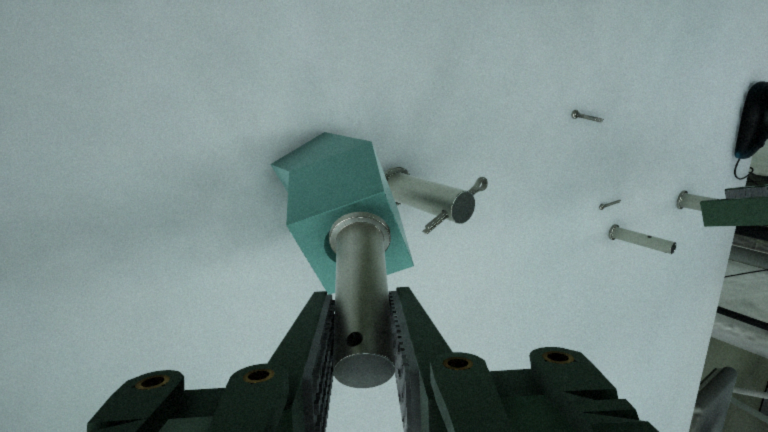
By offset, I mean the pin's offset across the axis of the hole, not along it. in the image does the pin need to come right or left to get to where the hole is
left
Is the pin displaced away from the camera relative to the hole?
No
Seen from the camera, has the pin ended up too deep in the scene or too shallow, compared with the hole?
Too shallow
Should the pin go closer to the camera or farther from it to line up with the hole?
Farther
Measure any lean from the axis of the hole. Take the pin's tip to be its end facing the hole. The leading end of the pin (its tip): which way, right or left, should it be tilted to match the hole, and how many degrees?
Left, 4°
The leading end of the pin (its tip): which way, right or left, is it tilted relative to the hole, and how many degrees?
Right, 4°
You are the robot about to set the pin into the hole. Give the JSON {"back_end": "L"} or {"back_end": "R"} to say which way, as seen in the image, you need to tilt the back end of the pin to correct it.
{"back_end": "R"}
